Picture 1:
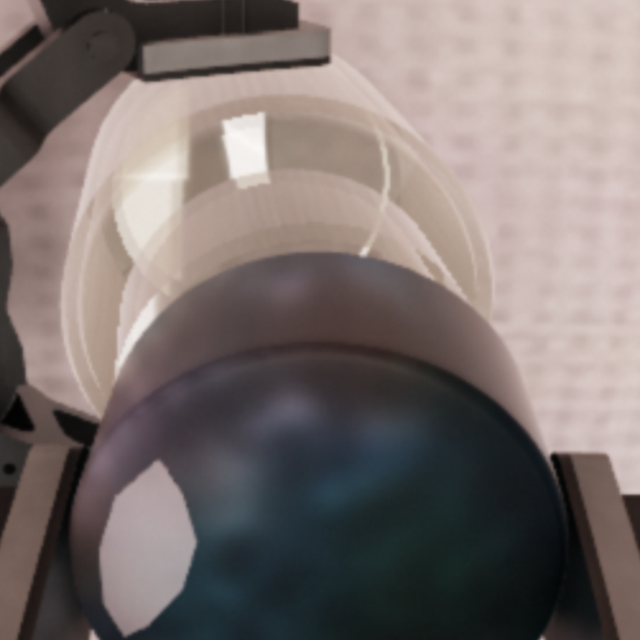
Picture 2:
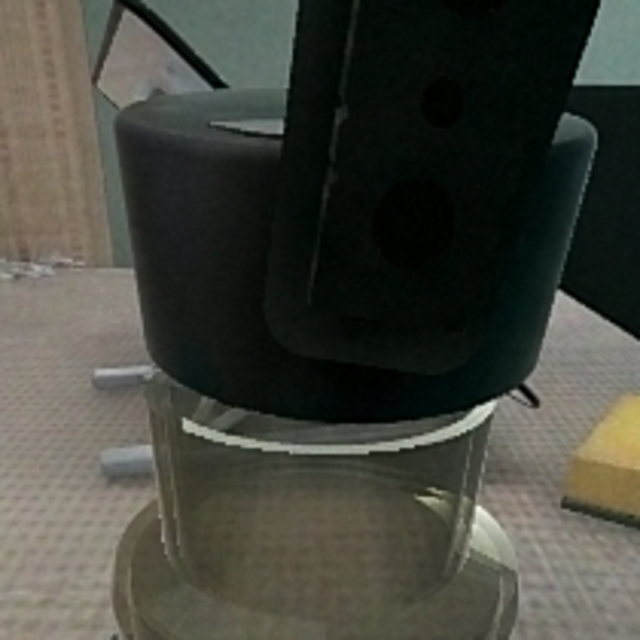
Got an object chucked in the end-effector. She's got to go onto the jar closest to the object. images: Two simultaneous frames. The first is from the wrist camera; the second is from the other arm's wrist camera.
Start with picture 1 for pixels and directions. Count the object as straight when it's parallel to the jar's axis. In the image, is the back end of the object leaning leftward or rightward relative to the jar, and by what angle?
Leftward, 8°

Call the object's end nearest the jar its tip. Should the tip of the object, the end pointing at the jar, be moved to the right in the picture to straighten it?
No

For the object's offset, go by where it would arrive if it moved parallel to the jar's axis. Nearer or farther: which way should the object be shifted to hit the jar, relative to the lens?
Nearer

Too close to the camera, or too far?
Too far.

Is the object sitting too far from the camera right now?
Yes
